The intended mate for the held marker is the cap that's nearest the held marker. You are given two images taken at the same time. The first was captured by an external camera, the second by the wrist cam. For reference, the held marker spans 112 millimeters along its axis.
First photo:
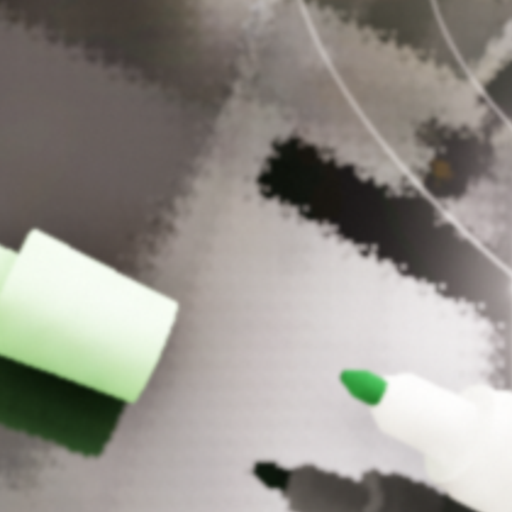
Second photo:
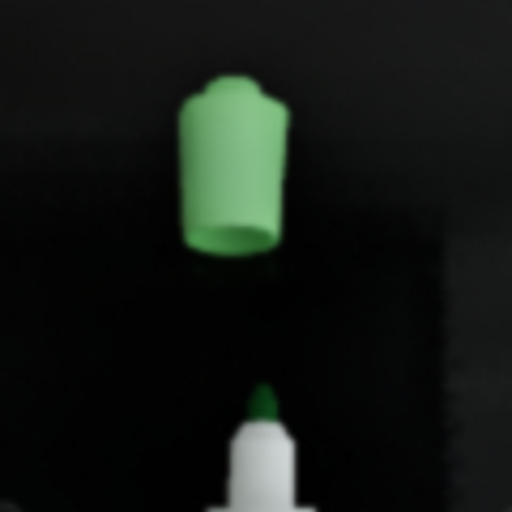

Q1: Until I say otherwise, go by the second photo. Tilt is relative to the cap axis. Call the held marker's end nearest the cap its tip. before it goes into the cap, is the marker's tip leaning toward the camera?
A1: yes
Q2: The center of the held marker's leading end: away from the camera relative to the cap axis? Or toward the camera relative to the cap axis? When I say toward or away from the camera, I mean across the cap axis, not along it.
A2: toward
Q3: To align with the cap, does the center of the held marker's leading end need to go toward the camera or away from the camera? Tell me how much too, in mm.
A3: 6.3 mm away
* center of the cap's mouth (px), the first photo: (154, 352)
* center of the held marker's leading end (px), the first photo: (341, 374)
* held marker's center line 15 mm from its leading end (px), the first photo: (433, 420)
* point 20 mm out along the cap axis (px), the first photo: (281, 409)
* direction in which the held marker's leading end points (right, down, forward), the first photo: [-0.89, -0.45, -0.07]
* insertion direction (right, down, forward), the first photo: [-0.91, -0.41, -0.03]
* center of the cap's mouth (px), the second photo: (230, 240)
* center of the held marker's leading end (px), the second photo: (263, 384)
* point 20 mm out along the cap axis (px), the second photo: (229, 358)
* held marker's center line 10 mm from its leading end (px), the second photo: (262, 449)
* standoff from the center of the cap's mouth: 25.5 mm
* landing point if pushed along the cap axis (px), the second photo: (263, 227)
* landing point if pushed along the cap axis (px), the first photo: (178, 301)
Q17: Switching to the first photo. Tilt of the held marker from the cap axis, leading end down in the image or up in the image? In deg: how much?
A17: 2.7° up
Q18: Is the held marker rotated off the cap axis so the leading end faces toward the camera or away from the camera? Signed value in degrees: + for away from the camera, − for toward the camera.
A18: -2.5
